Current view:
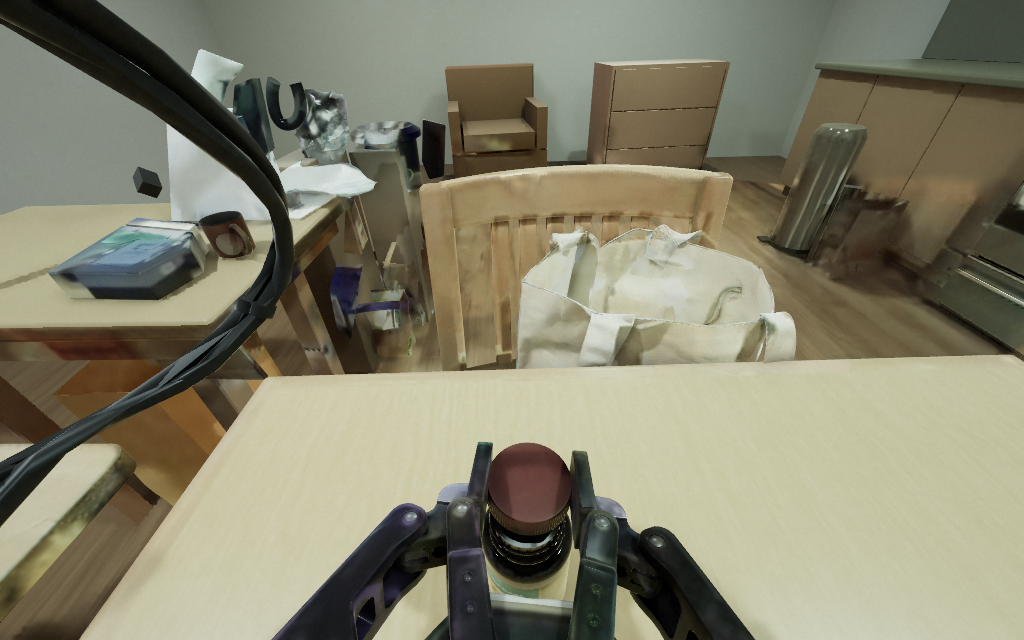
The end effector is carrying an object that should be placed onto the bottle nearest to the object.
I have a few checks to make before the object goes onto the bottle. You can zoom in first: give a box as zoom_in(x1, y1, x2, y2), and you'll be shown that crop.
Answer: zoom_in(430, 400, 630, 600)
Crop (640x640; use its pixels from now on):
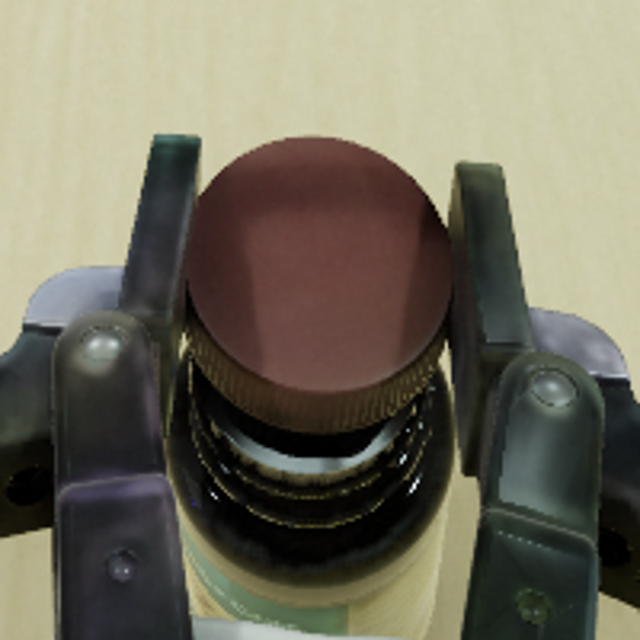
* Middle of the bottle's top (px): (308, 346)
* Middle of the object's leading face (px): (314, 289)
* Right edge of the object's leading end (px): (450, 295)
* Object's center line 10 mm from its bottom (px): (318, 254)
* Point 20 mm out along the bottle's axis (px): (307, 274)
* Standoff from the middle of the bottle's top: 3.3 mm
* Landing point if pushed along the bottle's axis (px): (314, 301)
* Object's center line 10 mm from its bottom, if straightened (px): (313, 253)
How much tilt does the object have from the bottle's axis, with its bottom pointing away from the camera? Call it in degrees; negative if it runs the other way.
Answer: +1
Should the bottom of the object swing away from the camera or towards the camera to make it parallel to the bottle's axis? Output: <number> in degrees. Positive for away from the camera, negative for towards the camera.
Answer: -1
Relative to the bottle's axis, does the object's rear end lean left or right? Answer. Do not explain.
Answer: Right
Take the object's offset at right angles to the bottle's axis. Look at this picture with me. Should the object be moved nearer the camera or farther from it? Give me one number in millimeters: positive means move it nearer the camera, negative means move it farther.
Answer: +7.1 mm
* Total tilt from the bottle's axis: 4 degrees
